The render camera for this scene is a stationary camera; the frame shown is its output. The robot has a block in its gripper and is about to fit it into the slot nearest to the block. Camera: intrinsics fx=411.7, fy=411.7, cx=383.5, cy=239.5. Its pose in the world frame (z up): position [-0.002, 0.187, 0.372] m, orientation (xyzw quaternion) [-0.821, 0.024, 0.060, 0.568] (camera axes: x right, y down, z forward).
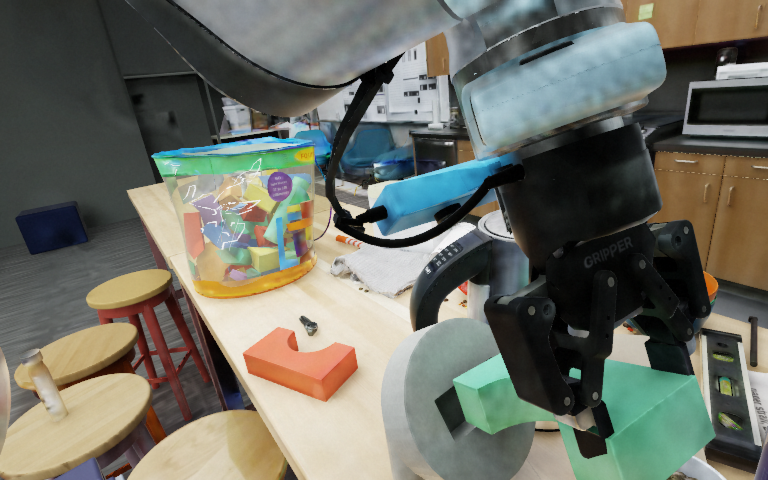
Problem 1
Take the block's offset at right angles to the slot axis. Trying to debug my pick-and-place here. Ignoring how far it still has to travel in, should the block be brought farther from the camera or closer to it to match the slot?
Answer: Closer
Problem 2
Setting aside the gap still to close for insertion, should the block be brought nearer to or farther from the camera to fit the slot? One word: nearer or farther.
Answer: nearer
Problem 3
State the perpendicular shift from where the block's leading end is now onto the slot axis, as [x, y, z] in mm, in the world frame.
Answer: [-11.2, -13.6, -4.3]
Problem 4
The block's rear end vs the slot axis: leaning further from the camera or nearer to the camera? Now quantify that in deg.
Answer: 6 degrees nearer
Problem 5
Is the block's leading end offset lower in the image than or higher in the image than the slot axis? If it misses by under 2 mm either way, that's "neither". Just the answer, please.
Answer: Higher
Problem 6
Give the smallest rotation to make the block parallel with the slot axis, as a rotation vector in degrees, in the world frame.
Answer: [-13, -3, 9]
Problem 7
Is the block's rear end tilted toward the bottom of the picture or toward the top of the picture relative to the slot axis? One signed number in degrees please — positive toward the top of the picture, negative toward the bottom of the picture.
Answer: -15
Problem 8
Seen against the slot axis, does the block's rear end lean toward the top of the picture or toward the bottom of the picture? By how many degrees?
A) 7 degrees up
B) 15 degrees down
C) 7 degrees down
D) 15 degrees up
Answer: B
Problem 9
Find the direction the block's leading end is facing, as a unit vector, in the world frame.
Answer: [-0.44, 0.81, -0.38]
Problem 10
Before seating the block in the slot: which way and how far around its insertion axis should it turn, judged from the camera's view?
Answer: counterclockwise 3°
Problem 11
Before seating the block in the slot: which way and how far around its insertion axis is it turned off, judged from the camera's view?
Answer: clockwise 3°
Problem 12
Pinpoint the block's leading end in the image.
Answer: (493, 380)
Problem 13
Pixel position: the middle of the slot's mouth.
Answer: (474, 397)
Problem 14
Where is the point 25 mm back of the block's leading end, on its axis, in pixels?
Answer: (511, 386)
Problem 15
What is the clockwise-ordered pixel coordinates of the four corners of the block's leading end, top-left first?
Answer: (451, 379), (518, 343), (531, 381), (465, 421)
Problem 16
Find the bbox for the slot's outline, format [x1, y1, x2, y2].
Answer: [433, 356, 512, 444]
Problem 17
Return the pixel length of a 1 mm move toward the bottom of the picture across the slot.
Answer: 1.2
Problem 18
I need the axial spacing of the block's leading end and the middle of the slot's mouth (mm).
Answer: 11.4
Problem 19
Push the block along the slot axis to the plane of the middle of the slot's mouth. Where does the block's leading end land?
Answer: (484, 381)
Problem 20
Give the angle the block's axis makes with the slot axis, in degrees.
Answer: 16
